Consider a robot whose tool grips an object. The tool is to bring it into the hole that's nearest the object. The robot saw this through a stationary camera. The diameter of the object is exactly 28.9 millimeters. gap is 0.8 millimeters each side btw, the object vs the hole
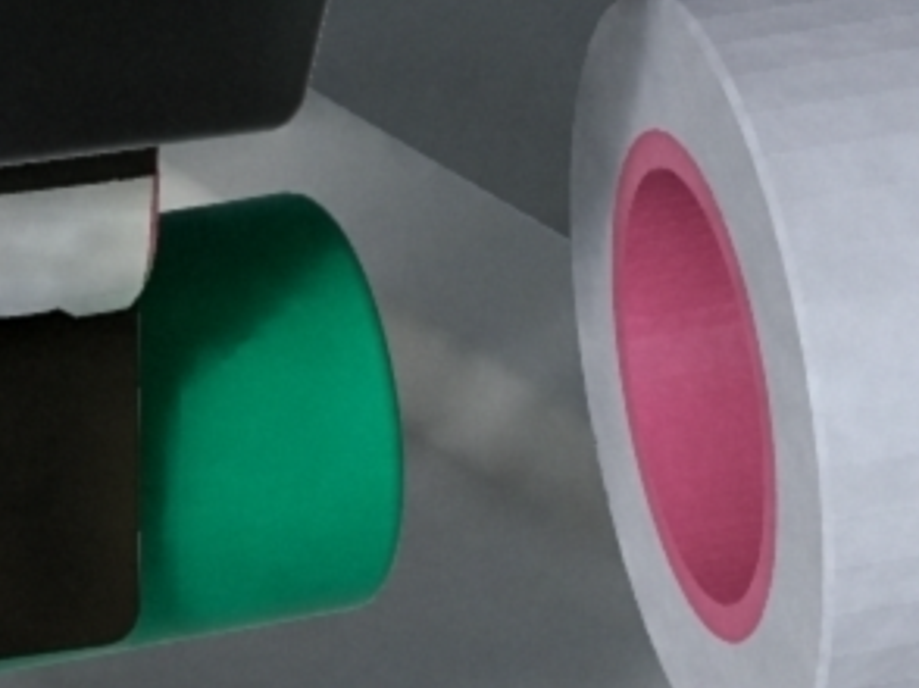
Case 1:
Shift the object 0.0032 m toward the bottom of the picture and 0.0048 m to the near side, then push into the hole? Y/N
No. Swing the object's back end 4° to the far side, pivoting on its leading end. Then make that move, and push it straight in.

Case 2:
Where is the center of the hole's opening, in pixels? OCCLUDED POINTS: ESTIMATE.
x=692, y=386

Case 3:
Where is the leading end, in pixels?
x=337, y=397

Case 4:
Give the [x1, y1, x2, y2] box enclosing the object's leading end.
[265, 190, 411, 604]

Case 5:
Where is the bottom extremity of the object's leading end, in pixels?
x=372, y=606

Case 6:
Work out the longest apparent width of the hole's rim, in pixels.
444 px

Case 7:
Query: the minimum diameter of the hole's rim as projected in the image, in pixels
122 px

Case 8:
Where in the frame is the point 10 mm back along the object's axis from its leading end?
x=198, y=420

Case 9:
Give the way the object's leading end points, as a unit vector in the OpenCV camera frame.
[0.91, -0.16, 0.38]

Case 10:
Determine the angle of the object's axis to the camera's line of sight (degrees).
72°

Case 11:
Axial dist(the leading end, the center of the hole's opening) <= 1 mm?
no

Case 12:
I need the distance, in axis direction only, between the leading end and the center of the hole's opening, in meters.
0.0236 m

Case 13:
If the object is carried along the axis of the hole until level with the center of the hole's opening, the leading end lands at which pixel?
x=665, y=343

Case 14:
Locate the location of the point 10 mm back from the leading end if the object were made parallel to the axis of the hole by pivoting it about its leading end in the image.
x=195, y=421

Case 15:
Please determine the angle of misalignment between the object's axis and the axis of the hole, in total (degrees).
4°
